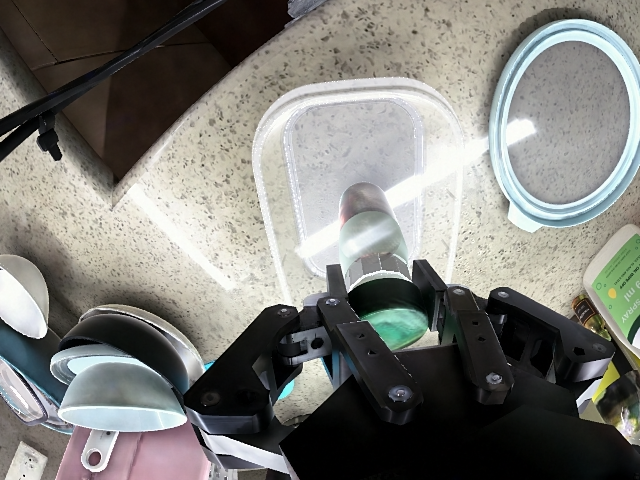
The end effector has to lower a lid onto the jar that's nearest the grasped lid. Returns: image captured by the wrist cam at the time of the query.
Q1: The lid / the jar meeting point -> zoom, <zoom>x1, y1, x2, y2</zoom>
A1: <zoom>320, 230, 450, 360</zoom>
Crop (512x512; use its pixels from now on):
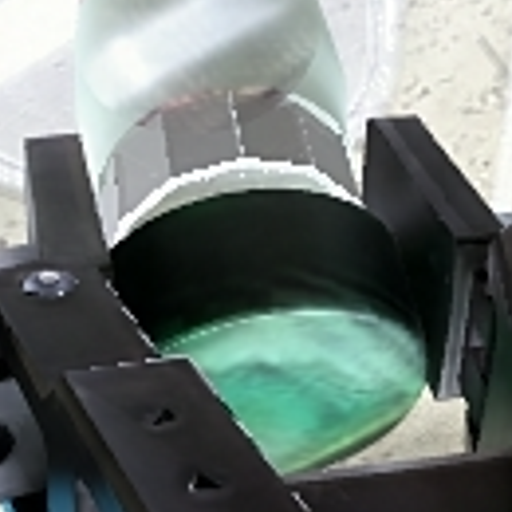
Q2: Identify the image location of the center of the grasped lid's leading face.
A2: (242, 294)
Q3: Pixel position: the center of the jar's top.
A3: (240, 263)
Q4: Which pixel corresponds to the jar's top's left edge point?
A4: (108, 288)
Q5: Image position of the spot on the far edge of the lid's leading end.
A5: (257, 379)
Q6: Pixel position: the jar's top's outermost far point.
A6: (256, 352)
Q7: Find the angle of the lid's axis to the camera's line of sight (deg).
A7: 54°
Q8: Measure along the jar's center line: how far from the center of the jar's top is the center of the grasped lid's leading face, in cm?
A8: 0.85 cm
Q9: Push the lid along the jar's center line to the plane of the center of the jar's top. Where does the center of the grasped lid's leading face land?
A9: (234, 248)
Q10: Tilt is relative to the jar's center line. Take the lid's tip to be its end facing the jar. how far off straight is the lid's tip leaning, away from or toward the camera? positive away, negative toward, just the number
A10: -9°
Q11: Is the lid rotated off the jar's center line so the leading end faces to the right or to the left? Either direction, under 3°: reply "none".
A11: none
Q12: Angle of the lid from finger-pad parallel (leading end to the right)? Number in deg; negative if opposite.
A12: 0
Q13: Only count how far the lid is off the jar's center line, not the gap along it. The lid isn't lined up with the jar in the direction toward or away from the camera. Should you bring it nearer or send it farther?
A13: Farther
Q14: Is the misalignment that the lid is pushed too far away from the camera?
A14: No
